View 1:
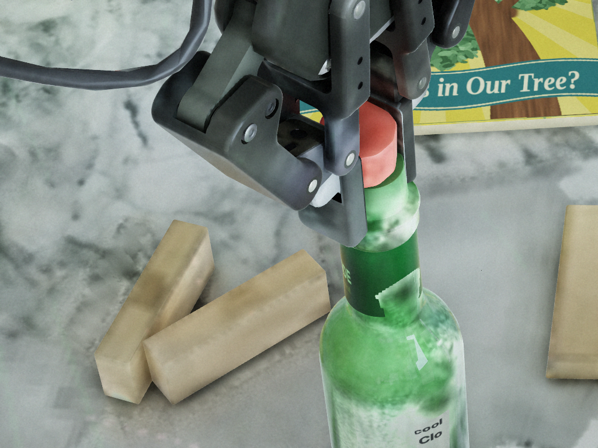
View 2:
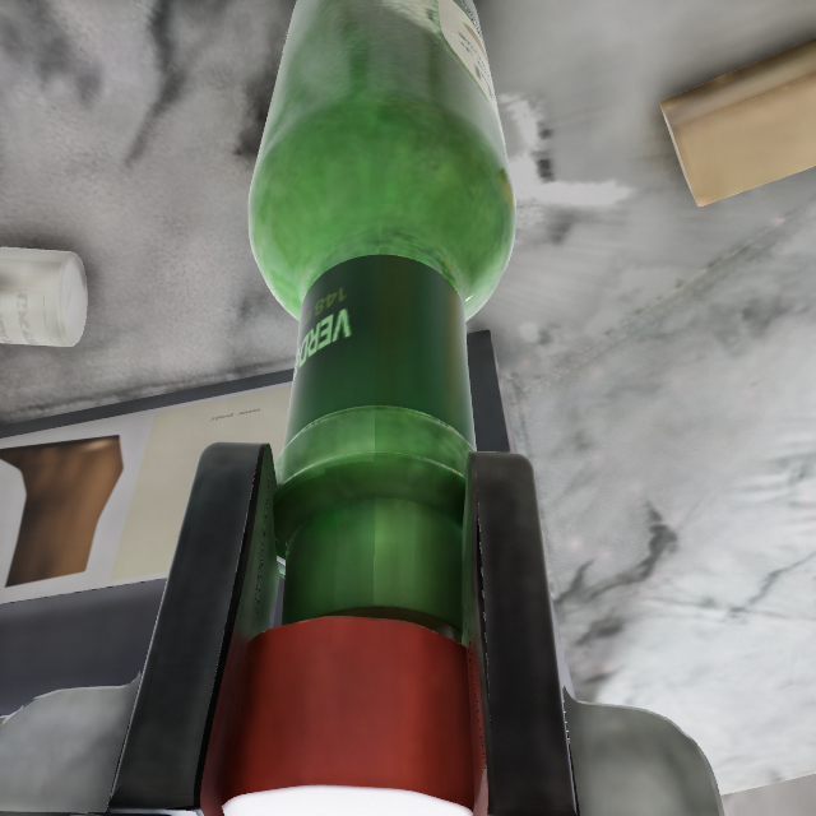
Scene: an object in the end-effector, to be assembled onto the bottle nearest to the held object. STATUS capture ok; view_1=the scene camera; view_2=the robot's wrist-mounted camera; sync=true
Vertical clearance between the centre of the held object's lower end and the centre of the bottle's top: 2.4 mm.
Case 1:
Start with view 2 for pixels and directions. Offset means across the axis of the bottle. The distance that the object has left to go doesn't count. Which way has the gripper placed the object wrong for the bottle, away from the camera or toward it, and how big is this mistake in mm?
Toward the camera, 3.0 mm.

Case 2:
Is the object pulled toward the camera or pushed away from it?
pulled

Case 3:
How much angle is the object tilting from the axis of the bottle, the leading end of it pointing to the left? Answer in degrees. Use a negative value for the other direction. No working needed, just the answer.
-1

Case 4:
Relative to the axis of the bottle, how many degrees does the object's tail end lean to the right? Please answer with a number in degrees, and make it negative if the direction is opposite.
-1

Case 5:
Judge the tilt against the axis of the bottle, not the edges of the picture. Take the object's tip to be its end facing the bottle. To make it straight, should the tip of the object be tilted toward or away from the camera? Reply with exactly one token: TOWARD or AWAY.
AWAY

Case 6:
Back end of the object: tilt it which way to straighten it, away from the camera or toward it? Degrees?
Toward the camera, 6°

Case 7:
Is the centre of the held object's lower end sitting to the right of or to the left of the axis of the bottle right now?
Left

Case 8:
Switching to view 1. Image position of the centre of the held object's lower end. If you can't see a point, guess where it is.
x=357, y=159

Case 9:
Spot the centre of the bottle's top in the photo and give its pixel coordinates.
x=370, y=165

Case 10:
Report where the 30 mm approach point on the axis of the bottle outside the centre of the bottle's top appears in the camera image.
x=362, y=93

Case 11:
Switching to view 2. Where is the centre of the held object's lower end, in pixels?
x=357, y=667

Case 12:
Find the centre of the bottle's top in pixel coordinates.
x=377, y=660

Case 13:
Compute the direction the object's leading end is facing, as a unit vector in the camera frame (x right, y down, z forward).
[0.01, -0.76, 0.65]

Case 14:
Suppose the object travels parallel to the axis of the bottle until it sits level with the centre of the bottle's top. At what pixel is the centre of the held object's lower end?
x=358, y=645

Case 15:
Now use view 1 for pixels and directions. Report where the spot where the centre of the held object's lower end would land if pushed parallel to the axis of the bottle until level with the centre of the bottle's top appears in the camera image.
x=358, y=165
